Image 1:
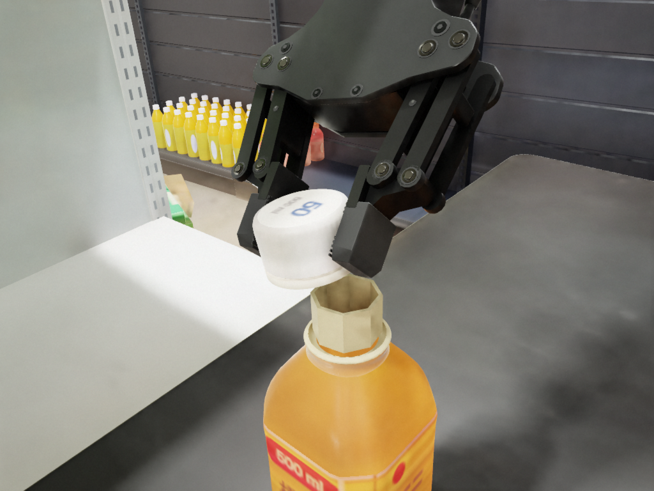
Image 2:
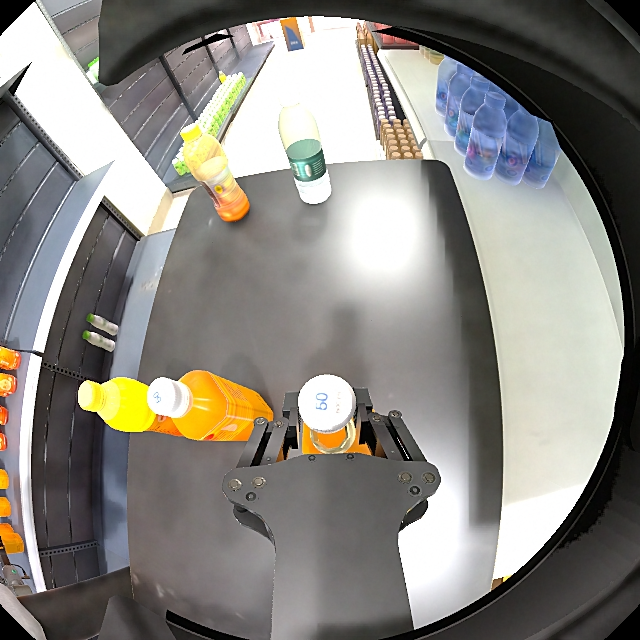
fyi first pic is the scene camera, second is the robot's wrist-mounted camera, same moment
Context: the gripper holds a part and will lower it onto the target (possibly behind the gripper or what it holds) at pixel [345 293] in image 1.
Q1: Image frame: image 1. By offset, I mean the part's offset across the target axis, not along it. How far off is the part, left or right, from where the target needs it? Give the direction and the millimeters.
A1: 11 mm left
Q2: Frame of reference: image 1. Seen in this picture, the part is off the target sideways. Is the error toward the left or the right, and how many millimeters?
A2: Toward the left, 11 mm
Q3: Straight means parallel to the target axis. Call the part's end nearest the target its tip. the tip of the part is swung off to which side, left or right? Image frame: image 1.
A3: right
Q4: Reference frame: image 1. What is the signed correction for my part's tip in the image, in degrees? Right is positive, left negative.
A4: -9.6°
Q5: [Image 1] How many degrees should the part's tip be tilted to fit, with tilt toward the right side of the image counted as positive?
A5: -9.6°
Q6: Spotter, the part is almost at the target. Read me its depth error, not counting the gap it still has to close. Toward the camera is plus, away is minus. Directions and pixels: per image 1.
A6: +11 mm
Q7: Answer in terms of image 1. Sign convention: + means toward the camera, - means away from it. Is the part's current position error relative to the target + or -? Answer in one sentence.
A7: The error is +.
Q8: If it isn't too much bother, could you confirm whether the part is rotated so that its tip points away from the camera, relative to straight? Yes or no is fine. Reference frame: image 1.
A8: No
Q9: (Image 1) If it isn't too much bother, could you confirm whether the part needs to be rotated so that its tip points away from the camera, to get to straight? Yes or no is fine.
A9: Yes
